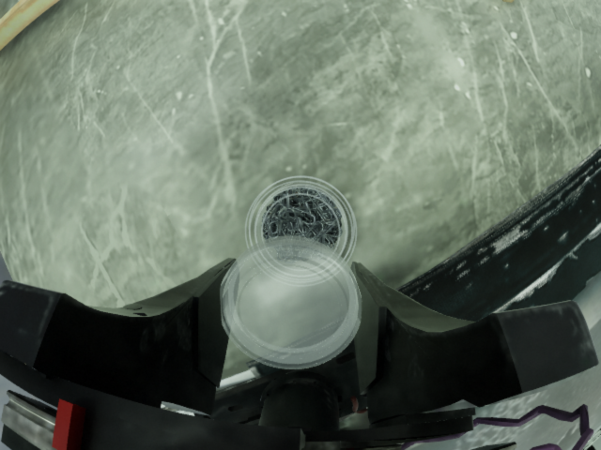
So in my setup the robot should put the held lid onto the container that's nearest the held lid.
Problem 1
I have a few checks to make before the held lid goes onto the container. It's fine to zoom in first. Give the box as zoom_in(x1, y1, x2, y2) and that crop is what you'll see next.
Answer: zoom_in(150, 110, 410, 370)
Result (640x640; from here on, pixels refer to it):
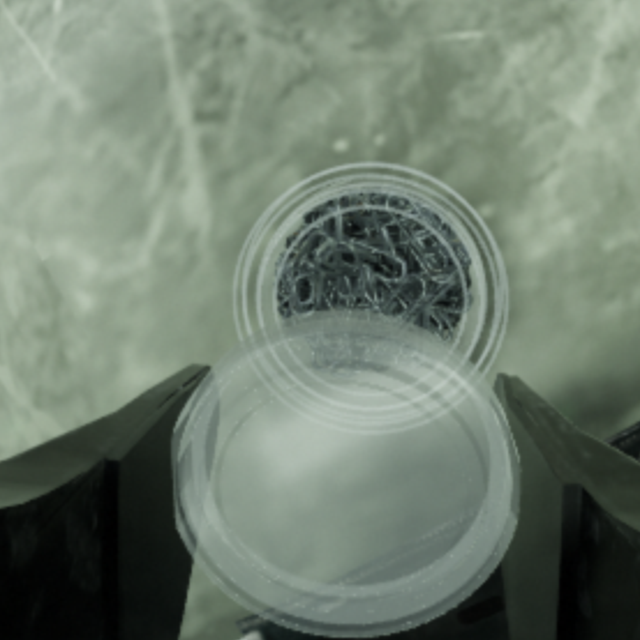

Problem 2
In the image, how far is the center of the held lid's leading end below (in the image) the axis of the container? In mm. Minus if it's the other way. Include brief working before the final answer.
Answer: Leading end at (346, 469), container at (369, 303)
Gap along the axis ≈ 32.9 mm
Pushed straight on, it lands at (356, 410)
Its miss has a component of 107.0 px toward the bottom of the picture
Scale that way ≈ 4.49 px/mm
Offset = 107.0 / 4.49 = 23.8 mm
So: 23.8

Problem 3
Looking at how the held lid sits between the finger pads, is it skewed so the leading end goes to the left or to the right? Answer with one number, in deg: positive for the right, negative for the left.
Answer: 0

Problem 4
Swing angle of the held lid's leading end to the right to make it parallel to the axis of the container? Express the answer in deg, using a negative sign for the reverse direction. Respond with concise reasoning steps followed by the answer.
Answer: Leading end at (346, 469)
10 mm back along its center line: (341, 496)
If it were straight, that would be at (341, 492)
The difference has a component of 0.0 px to the left
At about 6.1 px/mm, that's 0.0 / 6.1 = 0.0 mm
Its tail end leans asin(0.0 / 10) = 0° that way
So: 0

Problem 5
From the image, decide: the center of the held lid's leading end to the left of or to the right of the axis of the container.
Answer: left
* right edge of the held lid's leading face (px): (512, 469)
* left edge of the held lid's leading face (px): (184, 462)
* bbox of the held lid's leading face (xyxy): [183, 308, 511, 600]
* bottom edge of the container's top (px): (369, 413)
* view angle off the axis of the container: 11°
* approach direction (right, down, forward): [0.04, -0.15, 0.99]
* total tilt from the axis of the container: 4°
